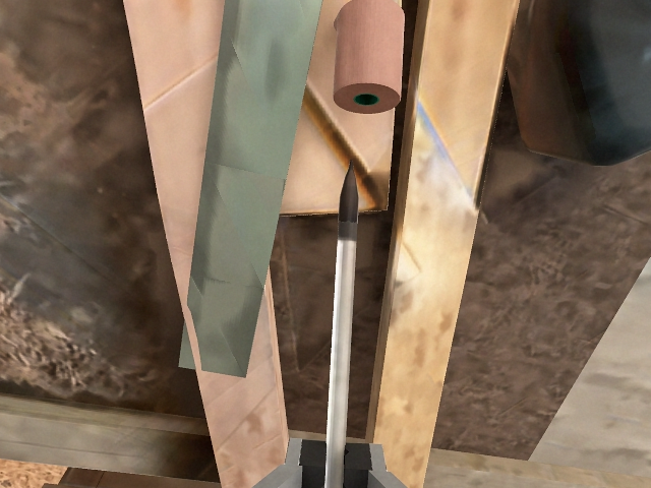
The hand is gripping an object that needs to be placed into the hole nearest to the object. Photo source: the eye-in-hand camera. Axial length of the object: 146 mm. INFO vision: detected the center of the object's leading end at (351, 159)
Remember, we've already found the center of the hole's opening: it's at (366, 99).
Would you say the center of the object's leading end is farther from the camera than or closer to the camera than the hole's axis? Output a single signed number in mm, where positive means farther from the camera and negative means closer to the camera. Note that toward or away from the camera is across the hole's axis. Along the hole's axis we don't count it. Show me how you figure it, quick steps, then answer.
Leading end at (351, 159), hole at (366, 99)
Gap along the axis ≈ 23.3 mm
Pushed straight in, it lands at (354, 103)
Its miss has a component of 3.9 px farther from the camera
Scale that way ≈ 1.16 px/mm
Offset = 3.9 / 1.16 = 3.4 mm
Answer: +3.4

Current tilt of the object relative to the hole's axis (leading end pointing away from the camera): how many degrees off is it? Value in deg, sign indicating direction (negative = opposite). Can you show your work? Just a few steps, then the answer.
If it were straight, the object would be seen about 72° from end-on
It's seen about 75° from end-on
Its rear end leans 75 - 72 = 3° farther from the camera, so its leading end points closer to the camera
Answer: -3
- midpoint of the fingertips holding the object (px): (334, 454)
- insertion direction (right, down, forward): [0.06, -0.99, 0.10]
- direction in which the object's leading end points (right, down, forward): [0.06, -1.00, 0.04]
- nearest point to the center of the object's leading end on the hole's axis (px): (363, 157)
